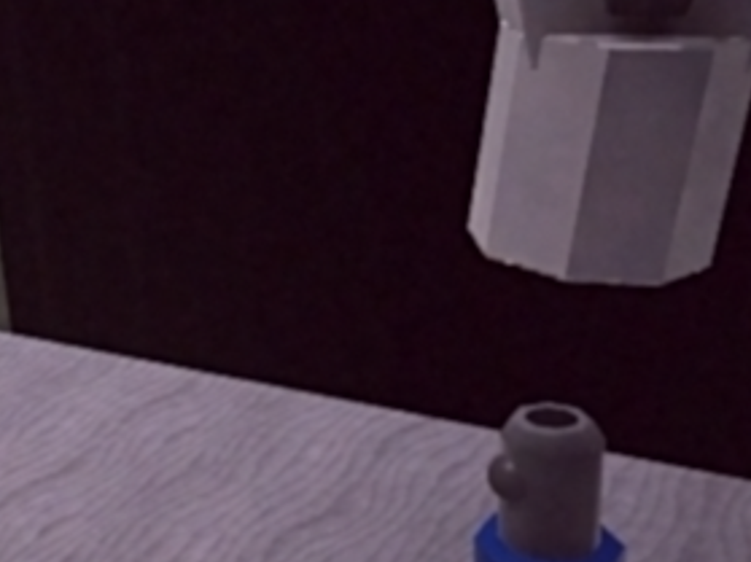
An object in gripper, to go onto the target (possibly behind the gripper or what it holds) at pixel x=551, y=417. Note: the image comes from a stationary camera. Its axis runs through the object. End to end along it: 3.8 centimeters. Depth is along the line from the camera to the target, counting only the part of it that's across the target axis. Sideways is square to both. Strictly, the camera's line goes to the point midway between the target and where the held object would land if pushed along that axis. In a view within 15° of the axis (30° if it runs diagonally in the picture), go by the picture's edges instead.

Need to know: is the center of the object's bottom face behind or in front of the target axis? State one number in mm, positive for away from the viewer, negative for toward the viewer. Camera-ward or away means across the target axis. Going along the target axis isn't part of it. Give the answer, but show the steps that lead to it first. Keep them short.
Bottom at (582, 248), target at (551, 417)
Gap along the axis ≈ 19.1 mm
Pushed straight on, it lands at (575, 456)
Its miss has a component of 36.4 px toward the viewer
Scale that way ≈ 5.15 px/mm
Offset = 36.4 / 5.15 = 7.1 mm
Answer: -7.1
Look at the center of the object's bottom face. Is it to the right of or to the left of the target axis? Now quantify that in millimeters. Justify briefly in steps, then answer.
Bottom at (582, 248), target at (551, 417)
Gap along the axis ≈ 19.1 mm
Pushed straight on, it lands at (575, 456)
Its miss has a component of 24.5 px to the right
Scale that way ≈ 12.82 px/mm
Offset = 24.5 / 12.82 = 1.9 mm
Answer: 1.9 mm right
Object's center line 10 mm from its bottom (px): (606, 128)
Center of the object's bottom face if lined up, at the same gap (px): (557, 221)
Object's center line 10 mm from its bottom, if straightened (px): (586, 129)
